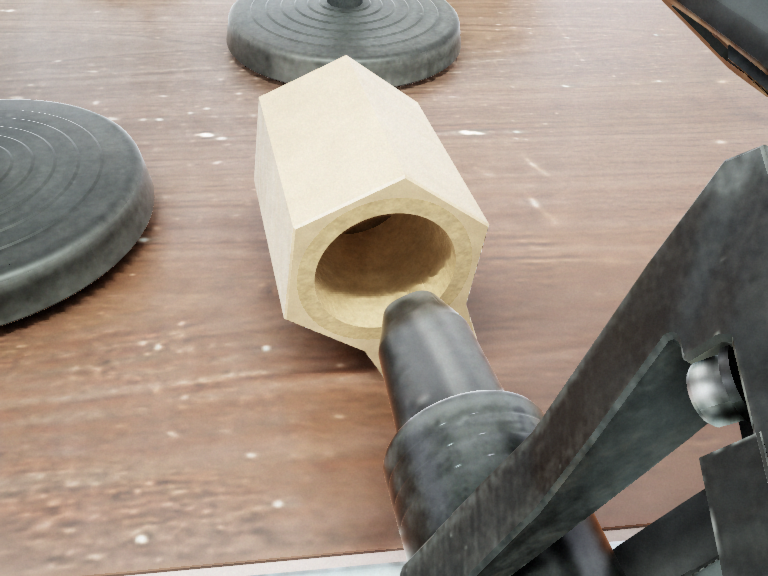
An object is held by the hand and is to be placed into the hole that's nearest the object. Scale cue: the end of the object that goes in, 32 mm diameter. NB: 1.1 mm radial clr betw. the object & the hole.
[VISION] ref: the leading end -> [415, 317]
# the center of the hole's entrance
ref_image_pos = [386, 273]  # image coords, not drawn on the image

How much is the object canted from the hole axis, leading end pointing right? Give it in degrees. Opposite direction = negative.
1
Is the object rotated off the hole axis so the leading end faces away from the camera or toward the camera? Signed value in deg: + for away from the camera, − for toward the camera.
-1
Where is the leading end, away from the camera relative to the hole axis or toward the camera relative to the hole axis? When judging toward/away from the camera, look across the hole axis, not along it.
Away
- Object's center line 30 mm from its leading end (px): [455, 422]
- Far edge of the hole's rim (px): [405, 320]
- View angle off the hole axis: 42 degrees
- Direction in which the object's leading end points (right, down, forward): [-0.23, -0.65, 0.73]
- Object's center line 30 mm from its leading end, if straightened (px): [457, 420]
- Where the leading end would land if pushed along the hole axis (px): [396, 272]
